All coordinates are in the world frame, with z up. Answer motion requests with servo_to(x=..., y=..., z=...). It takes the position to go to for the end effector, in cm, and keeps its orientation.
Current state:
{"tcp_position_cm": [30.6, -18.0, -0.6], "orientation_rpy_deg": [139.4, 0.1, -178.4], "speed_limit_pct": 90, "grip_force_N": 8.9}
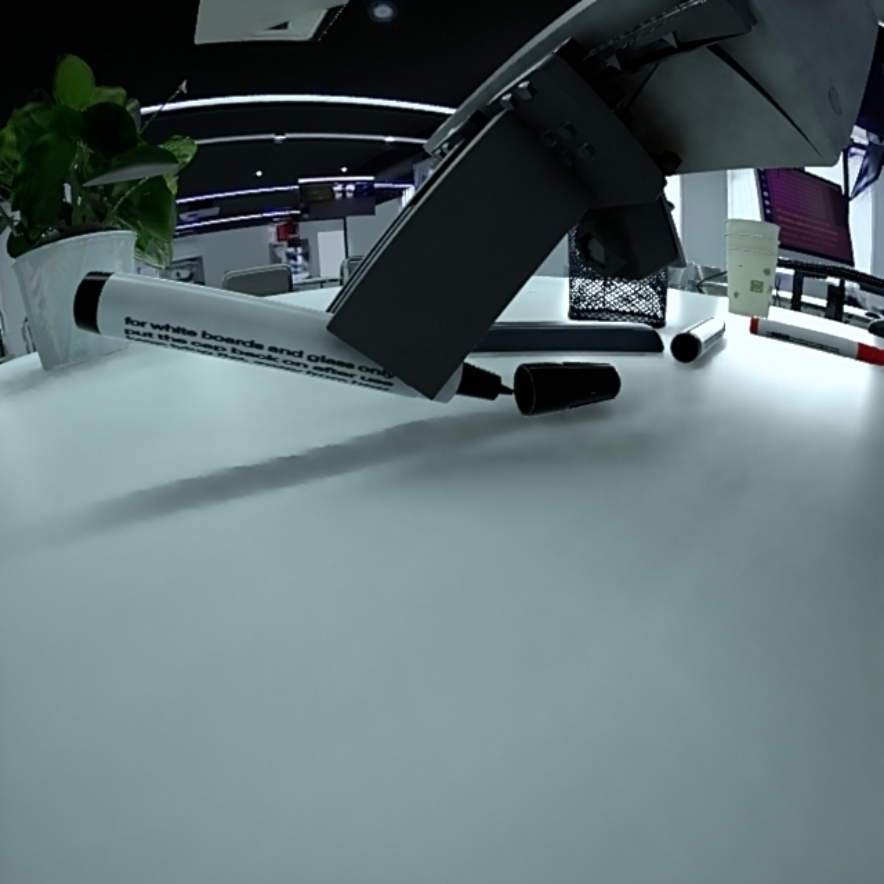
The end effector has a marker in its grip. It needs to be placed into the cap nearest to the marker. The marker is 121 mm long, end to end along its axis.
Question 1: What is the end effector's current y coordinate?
-18.0 cm

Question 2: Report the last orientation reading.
[139.4, 0.1, -178.4]
